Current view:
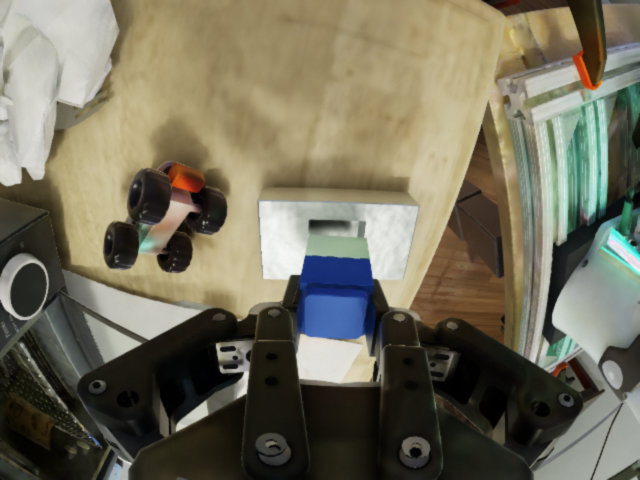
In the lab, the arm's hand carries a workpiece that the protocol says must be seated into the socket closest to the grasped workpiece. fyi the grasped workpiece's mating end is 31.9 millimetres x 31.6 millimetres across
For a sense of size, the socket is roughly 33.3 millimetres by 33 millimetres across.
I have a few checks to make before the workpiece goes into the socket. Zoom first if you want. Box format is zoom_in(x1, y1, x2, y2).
zoom_in(250, 150, 430, 330)
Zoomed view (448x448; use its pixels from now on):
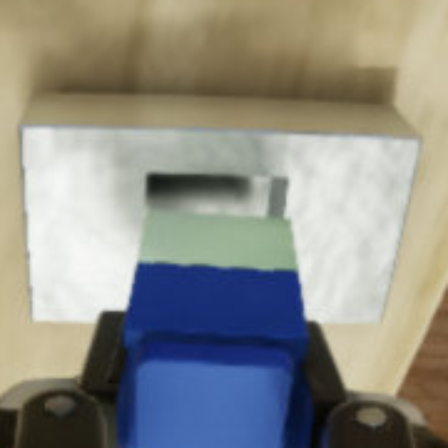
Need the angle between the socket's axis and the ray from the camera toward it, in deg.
31
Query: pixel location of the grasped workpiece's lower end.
[214, 274]
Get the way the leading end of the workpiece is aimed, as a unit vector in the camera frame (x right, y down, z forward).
[0.05, -0.50, 0.87]
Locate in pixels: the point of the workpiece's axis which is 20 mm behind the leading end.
[214, 329]
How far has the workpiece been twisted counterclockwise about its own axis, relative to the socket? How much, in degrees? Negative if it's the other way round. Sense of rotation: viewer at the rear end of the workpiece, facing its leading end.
+1
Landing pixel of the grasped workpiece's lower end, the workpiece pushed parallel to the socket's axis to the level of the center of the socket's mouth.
[210, 248]
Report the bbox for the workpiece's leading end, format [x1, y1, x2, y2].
[144, 209, 291, 332]
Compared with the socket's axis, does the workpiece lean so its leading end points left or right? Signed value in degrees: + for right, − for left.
+6
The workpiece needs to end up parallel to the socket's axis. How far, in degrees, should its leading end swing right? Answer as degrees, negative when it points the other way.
-6
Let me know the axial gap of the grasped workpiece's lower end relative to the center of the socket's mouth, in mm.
11
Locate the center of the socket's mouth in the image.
[213, 237]
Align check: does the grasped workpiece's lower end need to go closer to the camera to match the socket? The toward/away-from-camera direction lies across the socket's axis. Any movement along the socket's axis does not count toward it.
yes
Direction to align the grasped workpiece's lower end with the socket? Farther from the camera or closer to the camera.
closer
